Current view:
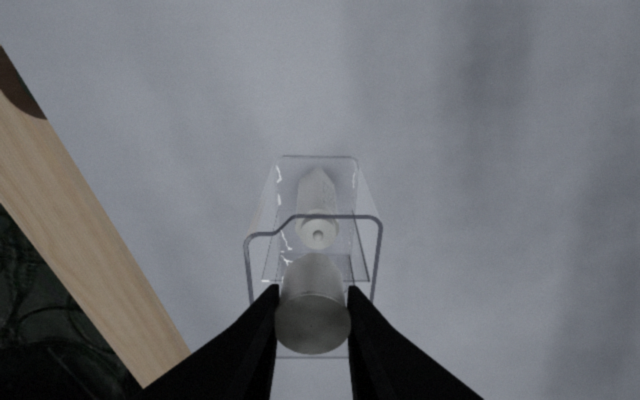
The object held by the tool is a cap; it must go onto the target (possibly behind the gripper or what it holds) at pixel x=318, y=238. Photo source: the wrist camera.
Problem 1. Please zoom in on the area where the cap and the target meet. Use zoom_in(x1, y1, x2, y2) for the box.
zoom_in(190, 200, 370, 380)
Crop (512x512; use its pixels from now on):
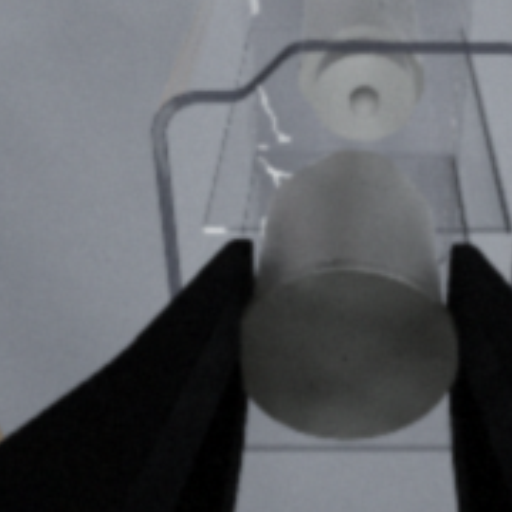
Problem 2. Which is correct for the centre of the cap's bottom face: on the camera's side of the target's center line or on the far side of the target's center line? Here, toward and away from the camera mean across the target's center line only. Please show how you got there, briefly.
Leading end at [349, 220], target at [364, 110]
Gap along the axis ≈ 33.1 mm
Pushed straight on, it lands at [351, 95]
Its miss has a component of 15.5 px towards the camera
Scale that way ≈ 4.64 px/mm
Offset = 15.5 / 4.64 = 3.3 mm
=> camera's side
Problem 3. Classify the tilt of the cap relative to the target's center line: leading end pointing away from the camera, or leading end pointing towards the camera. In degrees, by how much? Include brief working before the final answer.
Leading end at [349, 220]
20 mm back along its center line: [347, 320]
If it were straight, that would be at [348, 328]
The difference has a component of 7.7 px towards the camera
At about 5.79 px/mm, that's 7.7 / 5.79 = 1.3 mm
Its rear end leans asin(1.3 / 20) = 4° that way, so its leading end points away from the camera
=> away, 4°
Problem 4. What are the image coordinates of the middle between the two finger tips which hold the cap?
[351, 278]
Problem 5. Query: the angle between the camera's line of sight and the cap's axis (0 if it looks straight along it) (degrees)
37°
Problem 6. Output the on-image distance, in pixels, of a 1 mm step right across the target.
5.5
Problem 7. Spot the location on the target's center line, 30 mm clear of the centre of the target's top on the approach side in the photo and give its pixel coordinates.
[365, 223]
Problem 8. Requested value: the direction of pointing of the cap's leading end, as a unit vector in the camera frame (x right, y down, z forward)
[-0.01, -0.39, 0.92]
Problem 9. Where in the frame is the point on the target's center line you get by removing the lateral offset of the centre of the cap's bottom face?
[365, 237]
